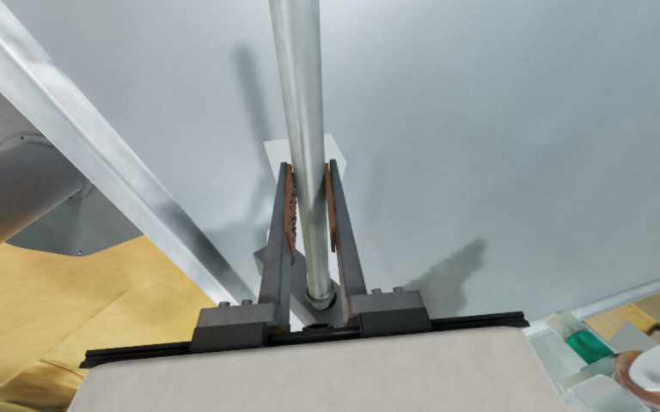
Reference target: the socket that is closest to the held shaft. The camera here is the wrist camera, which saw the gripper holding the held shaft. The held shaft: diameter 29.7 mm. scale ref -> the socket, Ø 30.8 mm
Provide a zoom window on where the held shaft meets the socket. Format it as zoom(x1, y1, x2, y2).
zoom(270, 190, 400, 320)
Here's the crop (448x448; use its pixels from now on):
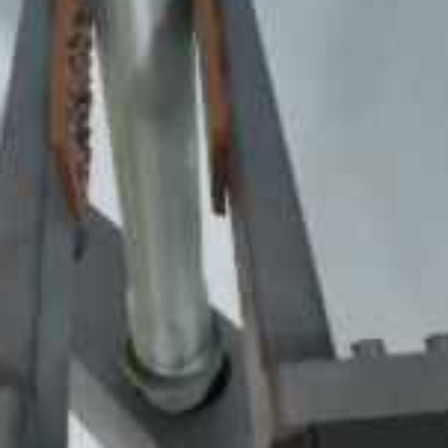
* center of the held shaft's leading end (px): [175, 379]
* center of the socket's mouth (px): [182, 368]
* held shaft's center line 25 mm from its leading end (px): [172, 337]
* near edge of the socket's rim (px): [185, 412]
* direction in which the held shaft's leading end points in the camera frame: [0.02, 0.75, 0.66]
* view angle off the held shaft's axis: 27°
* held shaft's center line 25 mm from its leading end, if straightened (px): [172, 326]
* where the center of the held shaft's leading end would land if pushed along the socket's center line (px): [176, 382]
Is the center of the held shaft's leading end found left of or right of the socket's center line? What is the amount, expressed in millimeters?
2.1 mm left
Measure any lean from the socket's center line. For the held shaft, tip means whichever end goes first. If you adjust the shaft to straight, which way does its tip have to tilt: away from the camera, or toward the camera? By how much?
Toward the camera, 8 degrees
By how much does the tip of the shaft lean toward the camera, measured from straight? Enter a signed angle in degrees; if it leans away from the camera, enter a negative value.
-8°
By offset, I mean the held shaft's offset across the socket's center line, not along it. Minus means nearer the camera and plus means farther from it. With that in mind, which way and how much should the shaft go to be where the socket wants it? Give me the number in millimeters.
+5.1 mm
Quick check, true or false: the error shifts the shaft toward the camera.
True
